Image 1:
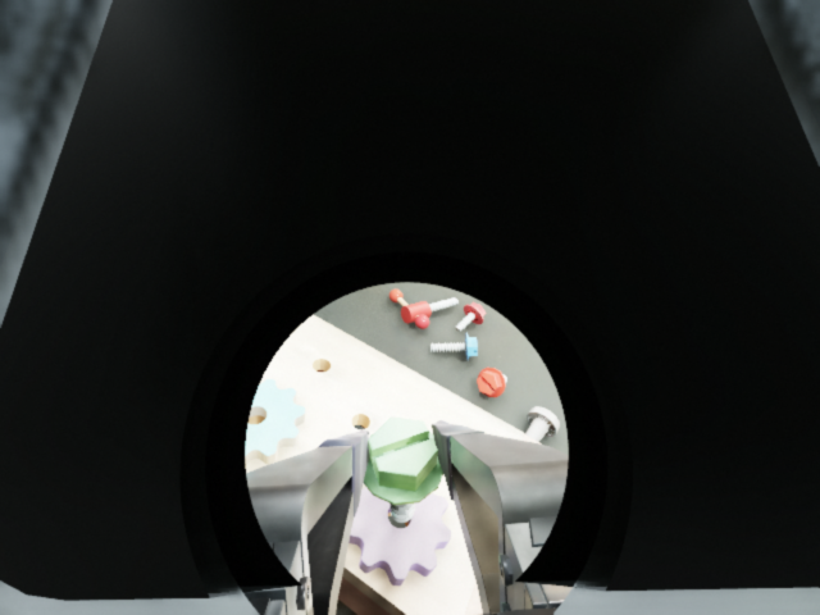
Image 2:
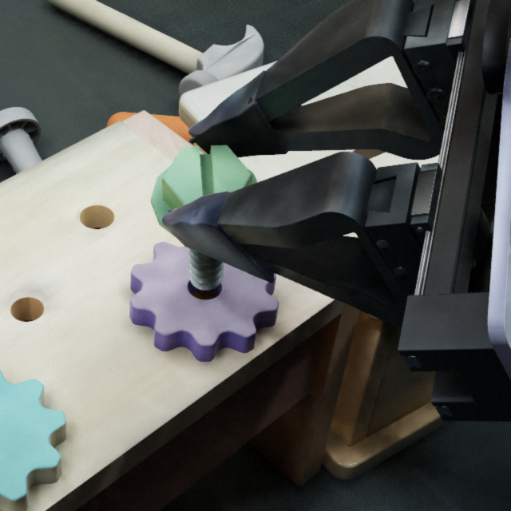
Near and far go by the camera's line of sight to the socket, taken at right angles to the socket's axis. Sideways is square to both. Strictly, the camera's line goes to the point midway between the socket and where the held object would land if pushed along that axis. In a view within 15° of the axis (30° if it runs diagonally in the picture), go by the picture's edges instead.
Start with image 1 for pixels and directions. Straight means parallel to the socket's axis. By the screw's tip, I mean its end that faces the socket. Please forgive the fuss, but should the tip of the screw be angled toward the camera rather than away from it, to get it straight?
Yes
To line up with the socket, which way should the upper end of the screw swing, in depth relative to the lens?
Away from the lens
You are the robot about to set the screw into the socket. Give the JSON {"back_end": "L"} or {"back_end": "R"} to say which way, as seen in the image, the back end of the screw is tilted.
{"back_end": "L"}
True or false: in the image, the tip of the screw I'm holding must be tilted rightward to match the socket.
False
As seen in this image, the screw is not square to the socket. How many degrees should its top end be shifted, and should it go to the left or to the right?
10.3 degrees, to the right
